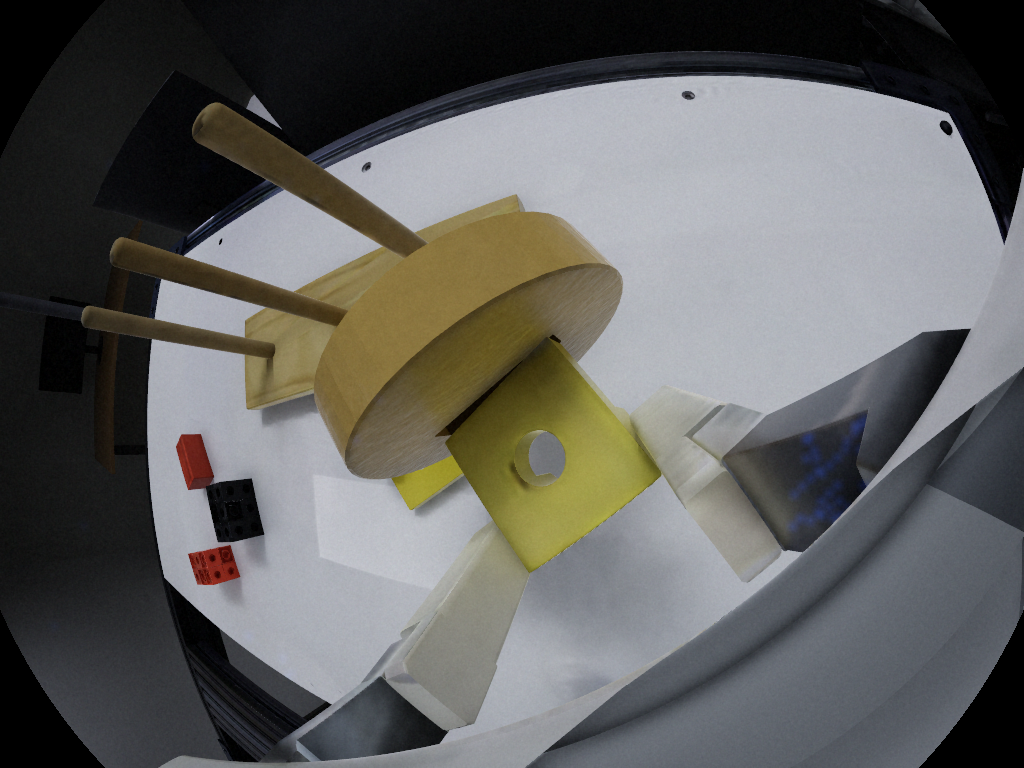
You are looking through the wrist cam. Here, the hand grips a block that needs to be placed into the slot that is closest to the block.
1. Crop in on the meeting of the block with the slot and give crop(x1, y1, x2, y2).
crop(410, 290, 720, 600)
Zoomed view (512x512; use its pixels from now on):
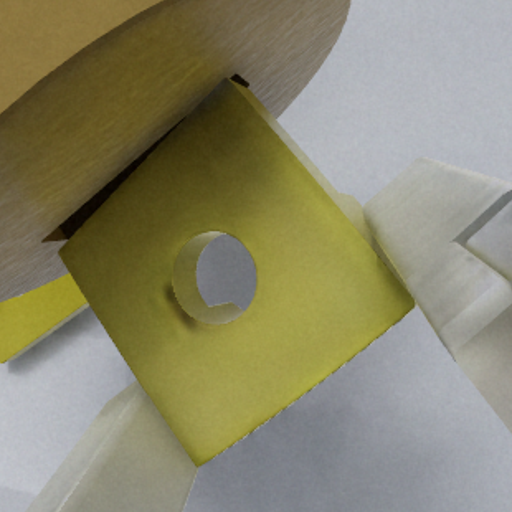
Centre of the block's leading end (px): (148, 172)
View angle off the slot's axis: 74 degrees

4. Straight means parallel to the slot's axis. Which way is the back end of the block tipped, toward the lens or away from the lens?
Toward the lens
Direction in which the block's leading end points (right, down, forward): [-0.55, -0.72, 0.42]
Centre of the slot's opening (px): (144, 164)
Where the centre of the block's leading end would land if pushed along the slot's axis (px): (140, 161)

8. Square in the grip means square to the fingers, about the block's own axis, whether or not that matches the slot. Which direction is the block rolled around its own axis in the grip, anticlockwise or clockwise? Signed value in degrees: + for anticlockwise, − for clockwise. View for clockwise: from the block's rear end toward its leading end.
8
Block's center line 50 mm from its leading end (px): (305, 387)
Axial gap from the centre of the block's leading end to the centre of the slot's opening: 3 mm

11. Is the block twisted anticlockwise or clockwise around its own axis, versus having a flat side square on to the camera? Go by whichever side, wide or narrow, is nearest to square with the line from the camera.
Anticlockwise

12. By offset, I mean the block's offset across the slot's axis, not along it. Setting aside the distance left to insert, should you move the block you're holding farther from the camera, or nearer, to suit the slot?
Farther

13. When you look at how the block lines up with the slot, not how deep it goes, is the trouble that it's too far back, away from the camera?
No

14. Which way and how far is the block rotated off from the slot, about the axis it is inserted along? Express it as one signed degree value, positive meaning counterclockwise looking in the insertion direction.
+7°

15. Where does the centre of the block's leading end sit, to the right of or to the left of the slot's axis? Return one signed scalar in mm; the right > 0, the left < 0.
0
